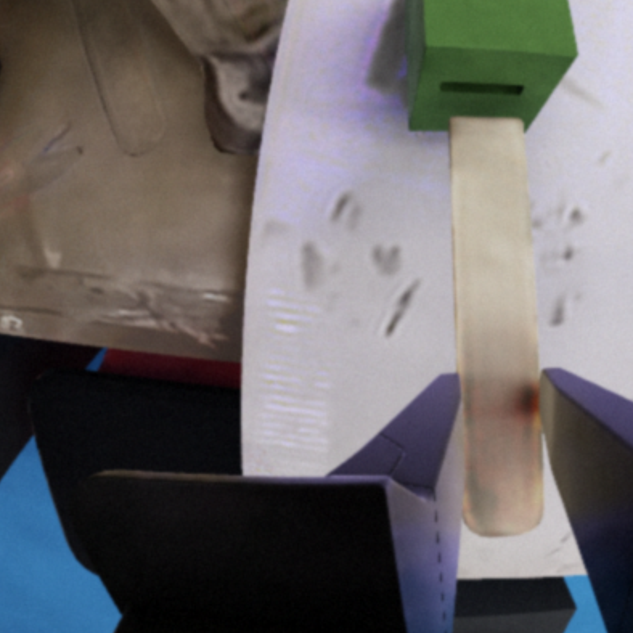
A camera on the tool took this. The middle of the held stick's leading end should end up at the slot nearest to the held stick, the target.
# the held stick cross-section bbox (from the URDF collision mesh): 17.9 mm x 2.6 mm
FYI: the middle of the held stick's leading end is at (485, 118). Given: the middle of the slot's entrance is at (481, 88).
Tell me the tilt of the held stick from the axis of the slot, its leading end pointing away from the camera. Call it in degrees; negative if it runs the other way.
3

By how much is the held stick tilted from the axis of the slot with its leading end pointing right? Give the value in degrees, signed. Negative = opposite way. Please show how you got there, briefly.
Leading end at (485, 118)
50 mm back along its center line: (496, 324)
If it were straight, that would be at (500, 325)
The difference has a component of 4.2 px left
At about 4.57 px/mm, that's 4.2 / 4.57 = 0.9 mm
Its back end leans asin(0.9 / 50) = 1° that way, so its leading end points right
Answer: 1

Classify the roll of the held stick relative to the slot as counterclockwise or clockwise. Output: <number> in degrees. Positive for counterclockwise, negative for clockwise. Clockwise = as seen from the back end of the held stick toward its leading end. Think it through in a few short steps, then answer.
Across its leading end, its midline runs from (448, 118) to (521, 119)
Matched to the slot, that would run from (448, 116) to (521, 121)
So it's rolled about 5° counterclockwise
Answer: 5

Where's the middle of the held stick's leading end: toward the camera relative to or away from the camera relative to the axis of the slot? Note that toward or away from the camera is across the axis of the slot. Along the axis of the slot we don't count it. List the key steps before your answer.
Leading end at (485, 118), slot at (481, 88)
Gap along the axis ≈ 5.7 mm
Pushed straight in, it lands at (483, 98)
Its miss has a component of 10.4 px away from the camera
Scale that way ≈ 1.99 px/mm
Offset = 10.4 / 1.99 = 5.2 mm
Answer: Away
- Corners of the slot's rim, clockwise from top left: (440, 81), (525, 85), (519, 95), (437, 91)
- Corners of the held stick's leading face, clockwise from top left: (448, 115), (522, 117), (520, 122), (448, 120)
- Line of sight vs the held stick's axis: 60°
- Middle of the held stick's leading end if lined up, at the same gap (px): (483, 109)
